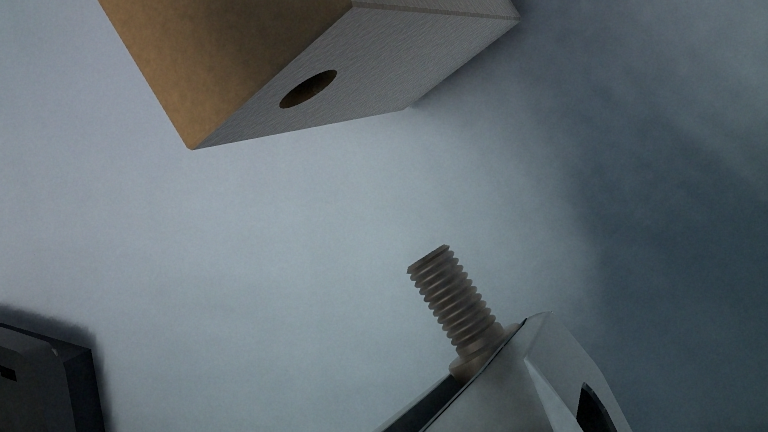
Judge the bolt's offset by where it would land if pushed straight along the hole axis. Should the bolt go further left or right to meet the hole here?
left

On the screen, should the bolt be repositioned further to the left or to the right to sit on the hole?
It should be repositioned further to the left.

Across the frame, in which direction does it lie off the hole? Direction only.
right

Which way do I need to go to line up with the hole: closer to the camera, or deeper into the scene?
Closer to the camera.

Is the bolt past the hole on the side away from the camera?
Yes

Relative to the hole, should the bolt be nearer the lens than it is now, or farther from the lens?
Nearer
